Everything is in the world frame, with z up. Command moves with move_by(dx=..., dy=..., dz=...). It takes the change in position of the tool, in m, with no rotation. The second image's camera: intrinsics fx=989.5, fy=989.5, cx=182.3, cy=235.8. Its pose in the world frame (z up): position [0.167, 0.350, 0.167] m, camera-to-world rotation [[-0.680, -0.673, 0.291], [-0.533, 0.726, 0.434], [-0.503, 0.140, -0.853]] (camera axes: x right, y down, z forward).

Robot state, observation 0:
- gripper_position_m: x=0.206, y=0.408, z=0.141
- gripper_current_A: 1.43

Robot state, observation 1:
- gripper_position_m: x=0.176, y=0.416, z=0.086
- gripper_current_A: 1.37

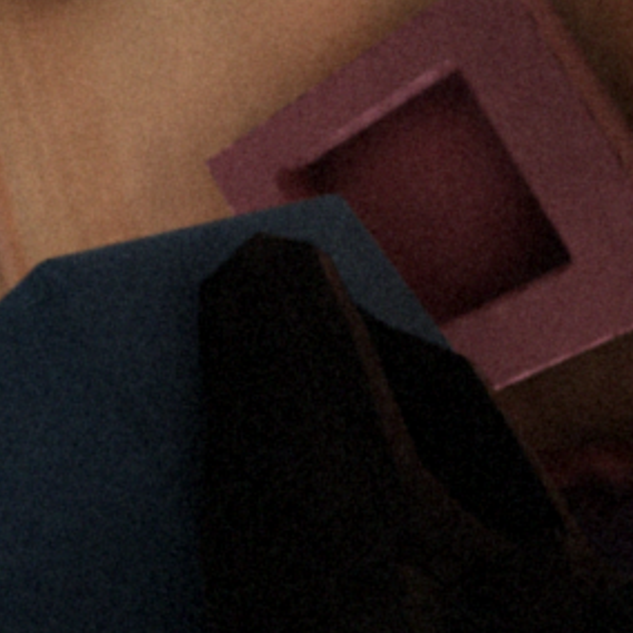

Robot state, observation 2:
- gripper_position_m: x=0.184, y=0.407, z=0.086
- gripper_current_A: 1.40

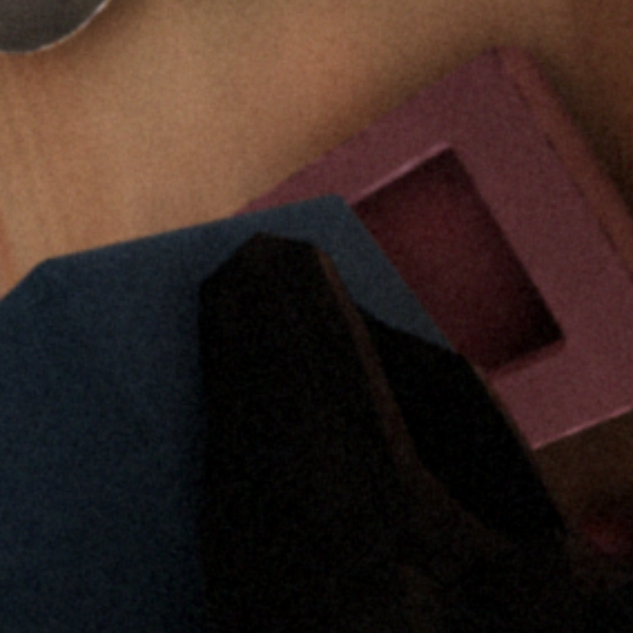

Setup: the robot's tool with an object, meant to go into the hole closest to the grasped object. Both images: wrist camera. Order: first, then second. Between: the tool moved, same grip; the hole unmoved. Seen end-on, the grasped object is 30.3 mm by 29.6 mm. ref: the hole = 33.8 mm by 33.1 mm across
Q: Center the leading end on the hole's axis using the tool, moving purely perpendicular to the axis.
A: move_by(dx=-0.001, dy=-0.005, dz=0.000)

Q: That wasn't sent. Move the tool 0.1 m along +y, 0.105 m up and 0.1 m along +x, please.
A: move_by(dx=0.100, dy=0.100, dz=0.105)

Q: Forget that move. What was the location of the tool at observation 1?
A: x=0.176, y=0.416, z=0.086
